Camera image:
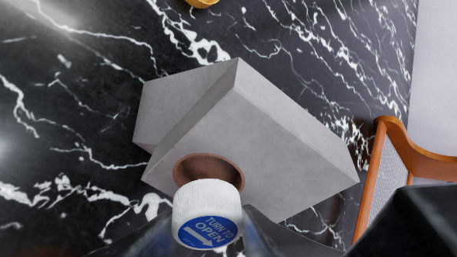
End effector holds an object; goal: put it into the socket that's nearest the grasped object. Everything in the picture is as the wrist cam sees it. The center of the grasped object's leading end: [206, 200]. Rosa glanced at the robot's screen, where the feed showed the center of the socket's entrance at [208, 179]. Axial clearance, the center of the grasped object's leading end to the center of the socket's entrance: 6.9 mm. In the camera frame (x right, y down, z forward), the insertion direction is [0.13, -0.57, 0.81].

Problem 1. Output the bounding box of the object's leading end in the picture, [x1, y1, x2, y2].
[173, 178, 239, 219]
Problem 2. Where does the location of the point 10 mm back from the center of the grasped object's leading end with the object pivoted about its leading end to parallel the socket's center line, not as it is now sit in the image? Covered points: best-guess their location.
[202, 220]
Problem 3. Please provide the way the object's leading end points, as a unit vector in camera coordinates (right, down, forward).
[-0.08, -0.57, 0.82]
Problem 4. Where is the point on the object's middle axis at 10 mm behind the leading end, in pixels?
[207, 220]
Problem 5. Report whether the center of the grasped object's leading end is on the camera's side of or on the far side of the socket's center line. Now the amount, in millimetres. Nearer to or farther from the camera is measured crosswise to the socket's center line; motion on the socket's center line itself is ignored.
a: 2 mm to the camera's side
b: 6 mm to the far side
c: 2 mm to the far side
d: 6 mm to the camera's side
b
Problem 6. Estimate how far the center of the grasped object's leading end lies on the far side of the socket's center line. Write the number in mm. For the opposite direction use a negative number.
6
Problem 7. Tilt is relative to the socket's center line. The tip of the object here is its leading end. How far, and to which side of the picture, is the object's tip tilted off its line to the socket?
11.6° to the left
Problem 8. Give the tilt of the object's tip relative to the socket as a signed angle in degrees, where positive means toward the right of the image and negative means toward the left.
-11.6°
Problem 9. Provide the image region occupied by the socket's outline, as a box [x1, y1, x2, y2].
[175, 155, 241, 199]
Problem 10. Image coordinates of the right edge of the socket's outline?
[241, 185]
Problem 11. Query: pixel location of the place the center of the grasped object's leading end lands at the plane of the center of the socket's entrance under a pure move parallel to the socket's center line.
[209, 187]
